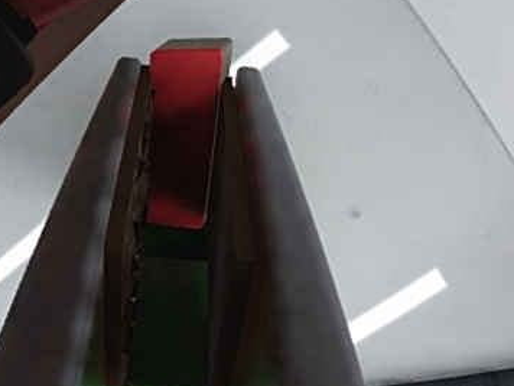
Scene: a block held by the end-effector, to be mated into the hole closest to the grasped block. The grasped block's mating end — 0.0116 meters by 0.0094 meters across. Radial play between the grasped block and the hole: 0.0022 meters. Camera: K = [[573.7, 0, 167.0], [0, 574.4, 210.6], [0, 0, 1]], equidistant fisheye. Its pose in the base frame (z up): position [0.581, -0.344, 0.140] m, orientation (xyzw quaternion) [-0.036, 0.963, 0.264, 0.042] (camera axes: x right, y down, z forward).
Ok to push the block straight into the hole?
Not yet. Turn the block 11.6° counterclockwise, as seen from its rear end. Then slide it straight in.
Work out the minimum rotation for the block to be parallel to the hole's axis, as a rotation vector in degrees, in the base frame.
[0, 0, 0]
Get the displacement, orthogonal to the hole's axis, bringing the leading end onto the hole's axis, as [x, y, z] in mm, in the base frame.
[-0.2, 0.0, 0.2]
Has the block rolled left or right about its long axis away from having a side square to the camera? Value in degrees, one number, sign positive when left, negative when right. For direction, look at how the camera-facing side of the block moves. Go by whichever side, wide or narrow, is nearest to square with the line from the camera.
14.2
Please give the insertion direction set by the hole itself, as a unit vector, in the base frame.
[0.00, 1.00, 0.00]
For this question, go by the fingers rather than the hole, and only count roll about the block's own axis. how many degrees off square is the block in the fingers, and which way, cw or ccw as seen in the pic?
15.3° cw
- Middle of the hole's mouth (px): [178, 238]
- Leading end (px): [179, 215]
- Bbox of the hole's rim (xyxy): [132, 216, 219, 263]
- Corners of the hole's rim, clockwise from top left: [142, 216], [219, 224], [218, 263], [132, 254]
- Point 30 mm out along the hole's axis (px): [188, 91]
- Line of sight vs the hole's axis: 56.6°
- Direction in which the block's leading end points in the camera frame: [-0.05, 0.85, 0.52]
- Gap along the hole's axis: 5 mm
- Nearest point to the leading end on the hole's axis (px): [179, 216]
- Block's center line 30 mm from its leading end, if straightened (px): [189, 62]
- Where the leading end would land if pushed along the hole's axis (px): [177, 238]
